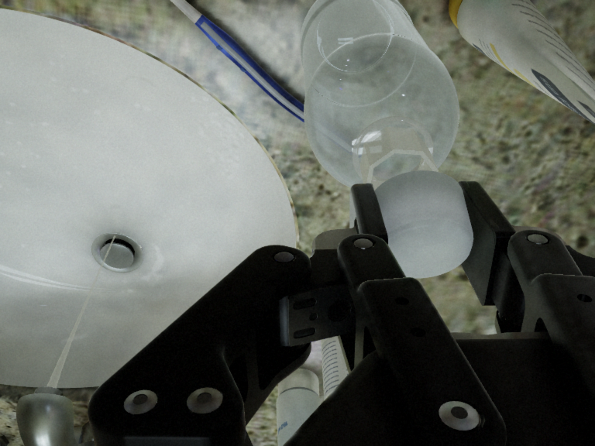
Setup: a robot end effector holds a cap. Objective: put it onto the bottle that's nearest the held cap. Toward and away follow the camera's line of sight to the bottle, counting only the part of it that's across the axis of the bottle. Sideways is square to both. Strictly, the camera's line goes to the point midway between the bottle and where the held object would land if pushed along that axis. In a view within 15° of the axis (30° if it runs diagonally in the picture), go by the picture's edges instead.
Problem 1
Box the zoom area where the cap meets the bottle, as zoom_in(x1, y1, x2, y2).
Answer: zoom_in(310, 130, 470, 290)
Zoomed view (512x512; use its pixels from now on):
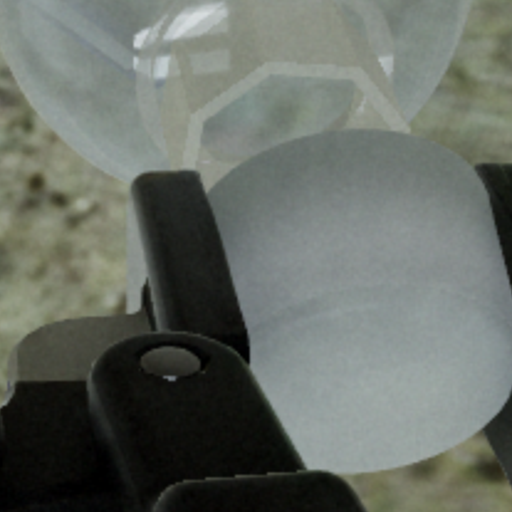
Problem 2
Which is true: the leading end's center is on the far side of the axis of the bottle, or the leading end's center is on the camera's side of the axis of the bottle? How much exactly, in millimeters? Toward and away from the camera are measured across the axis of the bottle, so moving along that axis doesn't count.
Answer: Far side, 2.9 mm
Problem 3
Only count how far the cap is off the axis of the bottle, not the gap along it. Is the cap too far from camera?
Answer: Yes
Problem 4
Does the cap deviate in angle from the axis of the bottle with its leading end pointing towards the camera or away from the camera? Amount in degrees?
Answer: Towards, 14°
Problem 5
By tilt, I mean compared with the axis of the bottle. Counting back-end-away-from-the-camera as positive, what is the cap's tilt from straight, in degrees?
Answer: 14 degrees
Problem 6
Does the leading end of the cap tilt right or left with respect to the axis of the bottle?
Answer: Right
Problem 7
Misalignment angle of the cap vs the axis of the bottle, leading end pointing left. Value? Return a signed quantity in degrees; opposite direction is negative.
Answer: -5
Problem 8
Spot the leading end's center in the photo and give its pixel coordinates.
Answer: (335, 234)
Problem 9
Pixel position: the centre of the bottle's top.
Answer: (292, 162)
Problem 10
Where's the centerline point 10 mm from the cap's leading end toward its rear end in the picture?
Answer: (350, 315)
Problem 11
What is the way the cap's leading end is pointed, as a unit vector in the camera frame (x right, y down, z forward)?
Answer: [0.00, -0.77, 0.64]
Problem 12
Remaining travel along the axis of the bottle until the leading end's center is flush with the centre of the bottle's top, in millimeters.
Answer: 10.0 mm
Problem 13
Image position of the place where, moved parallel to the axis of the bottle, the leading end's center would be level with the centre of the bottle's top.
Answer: (317, 180)
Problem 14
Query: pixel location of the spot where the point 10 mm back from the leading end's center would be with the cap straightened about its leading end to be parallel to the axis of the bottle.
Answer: (355, 294)
